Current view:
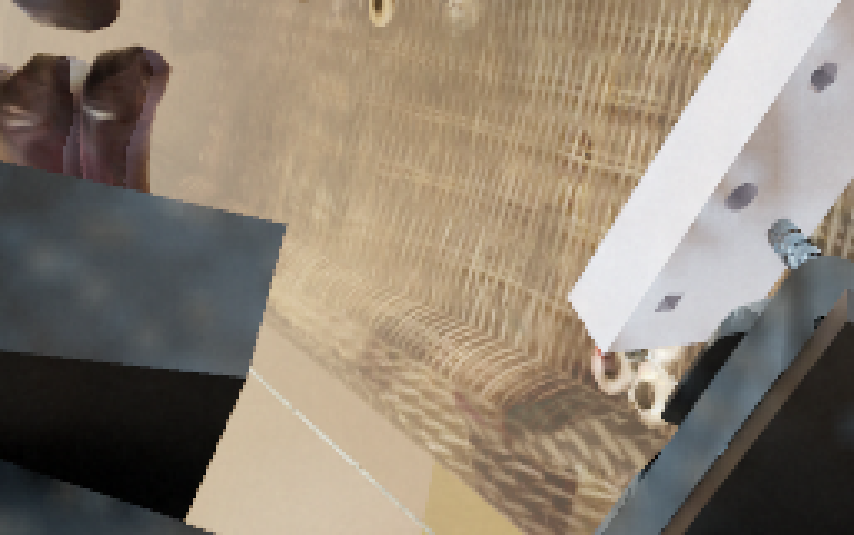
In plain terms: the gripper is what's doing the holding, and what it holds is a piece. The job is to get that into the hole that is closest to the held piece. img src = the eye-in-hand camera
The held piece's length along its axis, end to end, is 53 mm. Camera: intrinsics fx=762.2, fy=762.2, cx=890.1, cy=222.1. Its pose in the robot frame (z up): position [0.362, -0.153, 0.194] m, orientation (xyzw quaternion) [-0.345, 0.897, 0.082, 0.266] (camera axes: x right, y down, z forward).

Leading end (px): [777, 228]
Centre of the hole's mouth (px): [741, 197]
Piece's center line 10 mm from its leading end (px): [798, 253]
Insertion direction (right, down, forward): [-0.62, -0.66, 0.42]
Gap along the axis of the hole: 14.2 mm
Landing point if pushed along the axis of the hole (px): [748, 193]
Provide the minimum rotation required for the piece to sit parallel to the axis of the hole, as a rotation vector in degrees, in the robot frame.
[0, -3, -1]
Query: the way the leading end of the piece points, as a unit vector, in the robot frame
[1.00, 0.02, -0.05]
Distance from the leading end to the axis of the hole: 2.1 mm
